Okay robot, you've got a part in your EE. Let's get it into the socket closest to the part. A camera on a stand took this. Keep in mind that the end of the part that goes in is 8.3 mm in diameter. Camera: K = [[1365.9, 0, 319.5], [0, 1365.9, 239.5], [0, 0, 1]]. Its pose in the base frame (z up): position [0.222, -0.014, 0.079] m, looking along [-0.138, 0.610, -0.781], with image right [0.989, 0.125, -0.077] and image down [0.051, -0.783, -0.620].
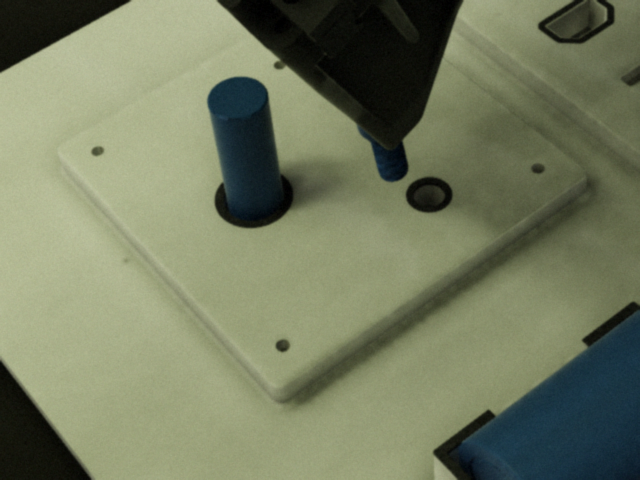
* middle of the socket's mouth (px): x=429, y=194

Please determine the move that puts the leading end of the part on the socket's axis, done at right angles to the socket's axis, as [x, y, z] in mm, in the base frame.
[9.1, 3.5, 0.0]
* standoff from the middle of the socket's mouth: 14 mm
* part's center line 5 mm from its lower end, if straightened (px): x=393, y=157

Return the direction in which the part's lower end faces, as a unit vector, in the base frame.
[0.12, 0.08, -0.99]
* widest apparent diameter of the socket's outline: 32 px
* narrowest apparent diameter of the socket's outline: 24 px
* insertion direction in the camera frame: [0.08, 0.62, 0.78]

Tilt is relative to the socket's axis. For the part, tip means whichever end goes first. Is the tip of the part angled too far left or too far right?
Too far right

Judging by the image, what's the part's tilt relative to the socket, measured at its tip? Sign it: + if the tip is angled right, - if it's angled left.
7.2°

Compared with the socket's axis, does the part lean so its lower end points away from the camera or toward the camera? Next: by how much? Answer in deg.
away, 3.8°
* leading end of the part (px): x=393, y=169
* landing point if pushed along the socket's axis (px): x=395, y=202

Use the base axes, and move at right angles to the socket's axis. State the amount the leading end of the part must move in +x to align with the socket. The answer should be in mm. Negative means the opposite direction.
+9

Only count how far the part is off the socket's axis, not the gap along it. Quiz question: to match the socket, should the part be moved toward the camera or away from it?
Away from it

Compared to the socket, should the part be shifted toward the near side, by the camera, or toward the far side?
Toward the far side, 3 mm.

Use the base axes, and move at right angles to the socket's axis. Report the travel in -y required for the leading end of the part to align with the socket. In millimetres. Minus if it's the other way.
-4

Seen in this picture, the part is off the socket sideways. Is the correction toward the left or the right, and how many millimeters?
Toward the right, 9 mm

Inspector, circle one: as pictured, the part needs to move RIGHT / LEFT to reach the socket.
Right
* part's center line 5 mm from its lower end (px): x=390, y=158
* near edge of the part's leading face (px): x=394, y=182
